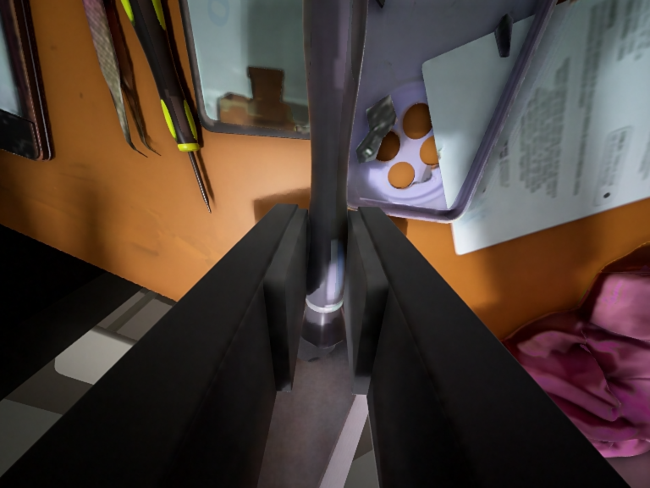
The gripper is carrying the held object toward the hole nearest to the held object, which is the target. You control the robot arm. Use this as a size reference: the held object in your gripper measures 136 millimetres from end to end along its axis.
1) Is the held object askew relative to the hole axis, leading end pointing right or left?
left
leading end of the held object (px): (323, 329)
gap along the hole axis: 3 mm
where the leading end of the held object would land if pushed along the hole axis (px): (323, 335)
